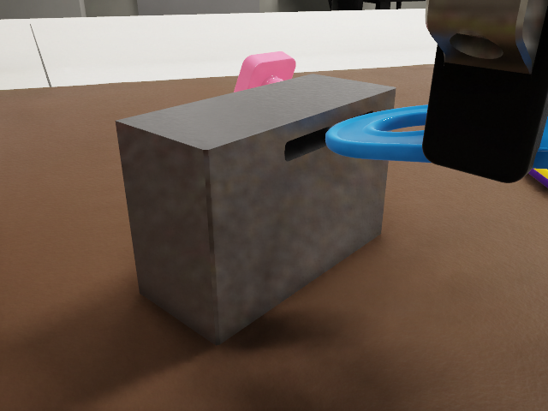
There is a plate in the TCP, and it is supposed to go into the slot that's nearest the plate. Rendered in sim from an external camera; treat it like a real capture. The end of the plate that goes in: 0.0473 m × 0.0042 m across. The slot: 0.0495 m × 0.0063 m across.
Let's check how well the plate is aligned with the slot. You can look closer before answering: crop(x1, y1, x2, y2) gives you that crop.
crop(170, 0, 420, 250)
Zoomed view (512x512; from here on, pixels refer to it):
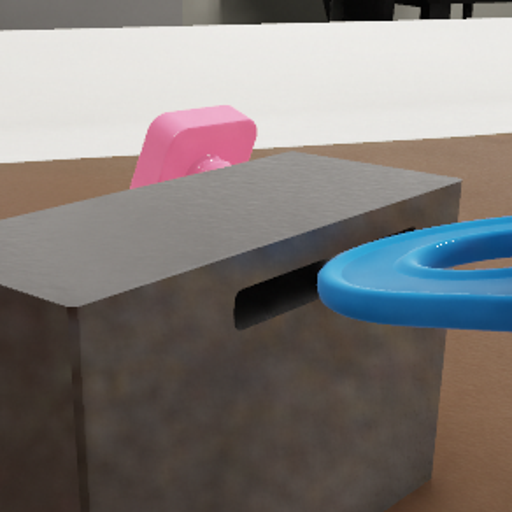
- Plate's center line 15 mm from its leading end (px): (435,262)
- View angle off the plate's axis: 55.5 deg
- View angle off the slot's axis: 57.0 deg
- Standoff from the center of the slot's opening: 4.8 mm
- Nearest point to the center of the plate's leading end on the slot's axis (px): (358,280)
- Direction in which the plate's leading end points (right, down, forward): [-0.74, -0.11, 0.66]
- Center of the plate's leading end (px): (348,261)
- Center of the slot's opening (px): (334,274)
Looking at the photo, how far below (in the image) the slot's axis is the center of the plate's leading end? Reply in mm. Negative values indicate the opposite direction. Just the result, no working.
-2.4
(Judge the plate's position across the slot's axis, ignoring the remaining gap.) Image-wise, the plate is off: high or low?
High
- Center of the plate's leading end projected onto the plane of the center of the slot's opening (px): (323,255)
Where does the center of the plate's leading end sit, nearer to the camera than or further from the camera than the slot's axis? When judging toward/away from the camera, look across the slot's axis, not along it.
Nearer
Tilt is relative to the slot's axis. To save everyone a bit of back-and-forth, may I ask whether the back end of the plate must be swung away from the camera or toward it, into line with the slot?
Away
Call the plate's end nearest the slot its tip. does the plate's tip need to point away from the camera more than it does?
no
